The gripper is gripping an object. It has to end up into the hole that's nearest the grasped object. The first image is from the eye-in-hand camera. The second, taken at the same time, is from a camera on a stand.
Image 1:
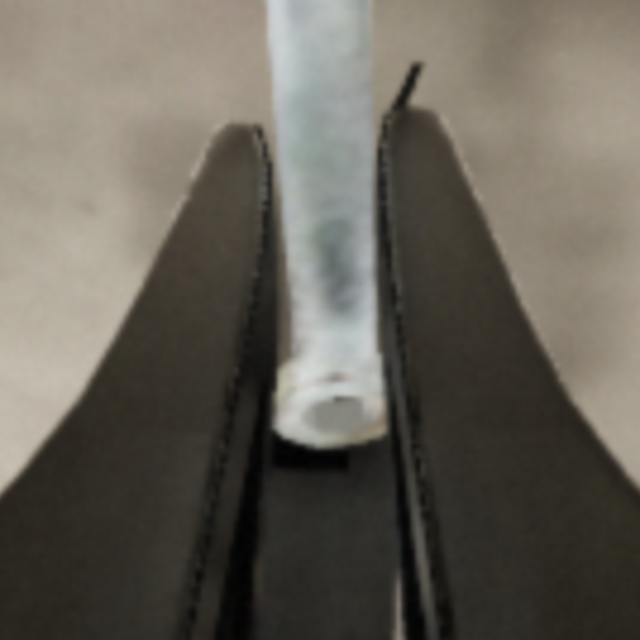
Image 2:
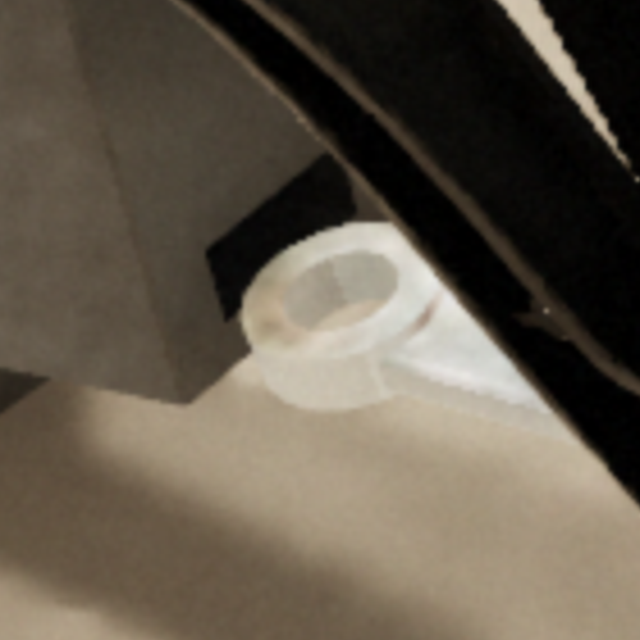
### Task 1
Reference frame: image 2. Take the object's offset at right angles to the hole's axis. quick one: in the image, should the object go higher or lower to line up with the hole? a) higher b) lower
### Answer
a
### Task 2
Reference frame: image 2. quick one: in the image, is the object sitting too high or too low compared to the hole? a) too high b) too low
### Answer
b
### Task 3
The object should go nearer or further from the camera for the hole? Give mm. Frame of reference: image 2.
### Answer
Further, 4.4 mm.
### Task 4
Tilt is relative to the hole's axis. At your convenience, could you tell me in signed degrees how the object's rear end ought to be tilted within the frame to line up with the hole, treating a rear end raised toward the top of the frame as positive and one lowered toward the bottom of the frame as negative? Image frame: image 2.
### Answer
+4°
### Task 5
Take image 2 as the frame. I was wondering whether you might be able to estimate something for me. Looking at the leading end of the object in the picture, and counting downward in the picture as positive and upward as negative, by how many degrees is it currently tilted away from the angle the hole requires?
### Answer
-4°
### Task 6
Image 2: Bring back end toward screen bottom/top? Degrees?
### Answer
Toward screen top, 4°
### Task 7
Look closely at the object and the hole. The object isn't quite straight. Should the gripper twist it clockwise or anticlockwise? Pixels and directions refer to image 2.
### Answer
clockwise
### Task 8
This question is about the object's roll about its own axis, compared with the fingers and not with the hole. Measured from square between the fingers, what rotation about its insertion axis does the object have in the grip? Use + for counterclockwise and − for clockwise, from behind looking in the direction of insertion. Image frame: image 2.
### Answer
8°
